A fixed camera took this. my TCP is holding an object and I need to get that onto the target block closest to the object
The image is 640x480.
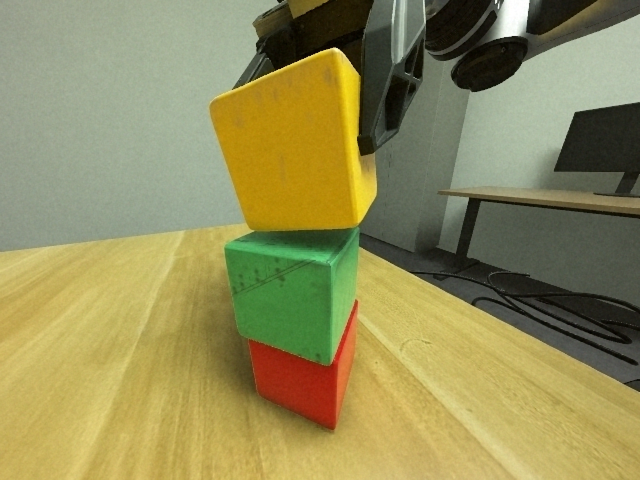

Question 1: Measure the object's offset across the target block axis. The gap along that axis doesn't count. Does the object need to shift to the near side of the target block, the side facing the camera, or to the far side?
near

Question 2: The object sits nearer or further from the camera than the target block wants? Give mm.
Further, 3.2 mm.

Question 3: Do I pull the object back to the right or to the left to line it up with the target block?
left

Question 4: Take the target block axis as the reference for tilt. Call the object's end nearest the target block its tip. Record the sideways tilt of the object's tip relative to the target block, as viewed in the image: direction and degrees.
Right, 10°

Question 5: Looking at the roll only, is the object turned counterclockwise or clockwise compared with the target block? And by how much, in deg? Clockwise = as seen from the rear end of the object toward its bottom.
Clockwise, 1°

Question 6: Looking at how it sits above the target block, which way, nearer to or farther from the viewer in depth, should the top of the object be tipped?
Away from the viewer

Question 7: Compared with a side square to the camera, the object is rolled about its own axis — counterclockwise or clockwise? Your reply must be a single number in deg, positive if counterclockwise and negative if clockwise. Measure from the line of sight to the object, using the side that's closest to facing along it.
-25
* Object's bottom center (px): (319, 212)
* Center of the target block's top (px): (299, 233)
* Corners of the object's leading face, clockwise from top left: (246, 233), (298, 203), (378, 195), (358, 230)
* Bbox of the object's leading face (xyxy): [246, 195, 378, 233]
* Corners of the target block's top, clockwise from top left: (219, 244), (282, 218), (360, 225), (332, 262)
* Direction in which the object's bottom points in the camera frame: [0.18, 0.91, 0.38]
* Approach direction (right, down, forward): [0.01, 0.94, 0.34]
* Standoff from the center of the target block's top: 7.5 mm
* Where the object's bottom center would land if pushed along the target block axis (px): (319, 230)
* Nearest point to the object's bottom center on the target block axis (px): (299, 214)
